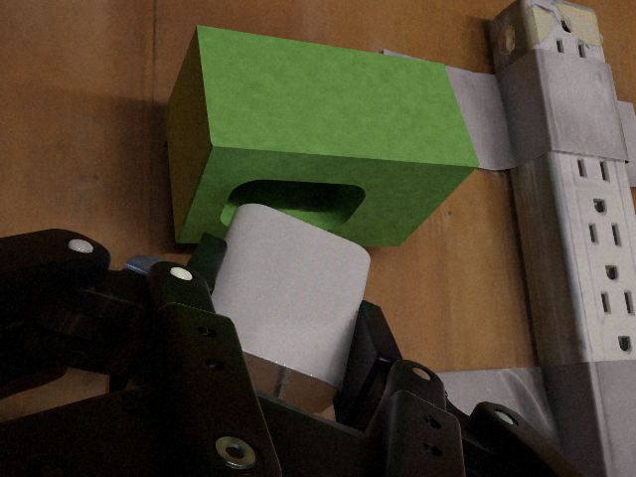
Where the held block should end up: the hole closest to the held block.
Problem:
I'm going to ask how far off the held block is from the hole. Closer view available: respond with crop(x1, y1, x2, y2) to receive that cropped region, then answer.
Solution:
crop(130, 100, 500, 470)
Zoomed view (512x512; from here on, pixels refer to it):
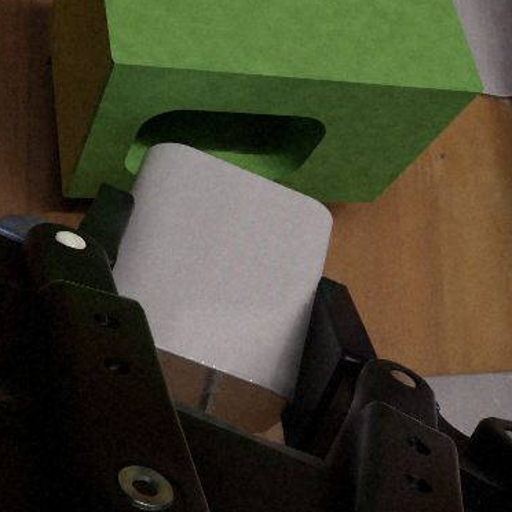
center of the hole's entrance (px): [226, 148]
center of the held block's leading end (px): [230, 203]
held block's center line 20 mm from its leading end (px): [206, 285]
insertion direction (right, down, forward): [-0.18, -0.87, 0.45]
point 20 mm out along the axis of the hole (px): [241, 230]
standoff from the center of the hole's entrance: 13.9 mm
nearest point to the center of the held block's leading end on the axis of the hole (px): [236, 204]
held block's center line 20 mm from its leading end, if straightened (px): [246, 292]
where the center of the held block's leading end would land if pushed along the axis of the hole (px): [220, 147]

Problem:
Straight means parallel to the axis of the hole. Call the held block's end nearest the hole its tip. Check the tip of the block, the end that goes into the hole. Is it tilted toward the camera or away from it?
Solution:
Away from it

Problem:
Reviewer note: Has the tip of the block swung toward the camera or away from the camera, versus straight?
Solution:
The tip has swung 10° away from the camera.

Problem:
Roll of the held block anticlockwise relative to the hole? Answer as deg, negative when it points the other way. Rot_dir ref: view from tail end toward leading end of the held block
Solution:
0

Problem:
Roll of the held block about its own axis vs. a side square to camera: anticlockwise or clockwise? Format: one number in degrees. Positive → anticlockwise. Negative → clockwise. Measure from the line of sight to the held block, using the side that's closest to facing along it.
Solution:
-11

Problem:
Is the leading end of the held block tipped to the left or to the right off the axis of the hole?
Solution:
right

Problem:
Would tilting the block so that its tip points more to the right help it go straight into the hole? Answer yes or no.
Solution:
no
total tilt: 24°
